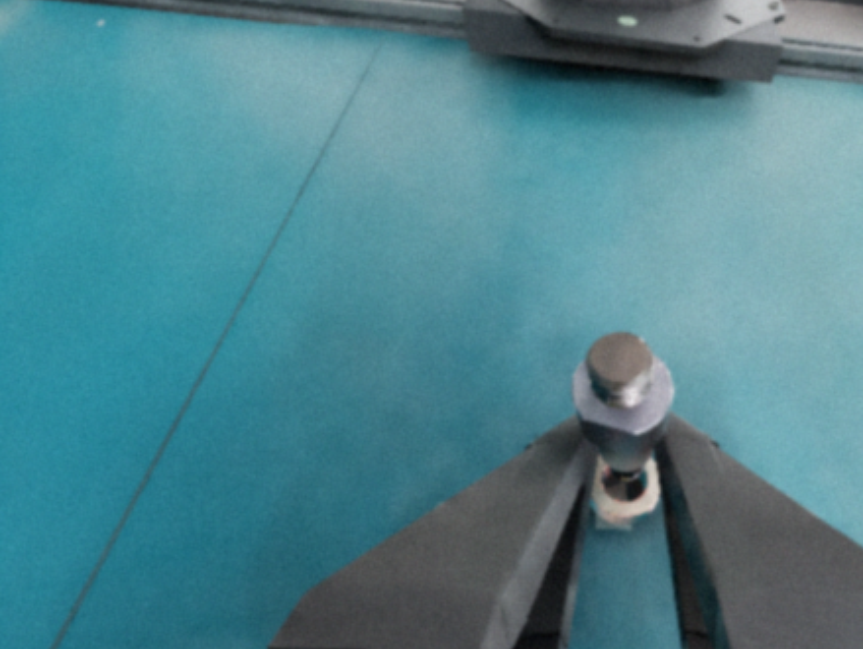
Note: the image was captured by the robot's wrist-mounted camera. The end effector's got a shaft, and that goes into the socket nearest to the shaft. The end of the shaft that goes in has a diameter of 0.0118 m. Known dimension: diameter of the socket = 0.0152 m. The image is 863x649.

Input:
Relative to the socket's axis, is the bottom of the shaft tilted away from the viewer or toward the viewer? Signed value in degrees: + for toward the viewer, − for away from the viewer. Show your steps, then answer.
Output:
Bottom at (627, 464)
50 mm back along its center line: (623, 399)
If it were straight, that would be at (648, 370)
The difference has a component of 32.0 px toward the viewer
At about 3.95 px/mm, that's 32.0 / 3.95 = 8.1 mm
Its rear end leans asin(8.1 / 50) = 9° that way, so its bottom points away from the viewer
Answer: -9
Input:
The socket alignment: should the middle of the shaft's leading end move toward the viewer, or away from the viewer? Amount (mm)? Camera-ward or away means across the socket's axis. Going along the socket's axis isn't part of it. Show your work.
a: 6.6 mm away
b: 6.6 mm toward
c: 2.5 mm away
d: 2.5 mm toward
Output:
Bottom at (627, 464), socket at (624, 479)
Gap along the axis ≈ 7.1 mm
Pushed straight in, it lands at (625, 473)
Its miss has a component of 6.9 px away from the viewer
Scale that way ≈ 2.77 px/mm
Offset = 6.9 / 2.77 = 2.5 mm
Answer: d
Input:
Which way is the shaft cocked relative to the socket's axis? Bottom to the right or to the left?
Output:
right
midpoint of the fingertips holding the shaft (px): (626, 421)
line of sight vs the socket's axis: 22°
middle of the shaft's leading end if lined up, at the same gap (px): (626, 471)
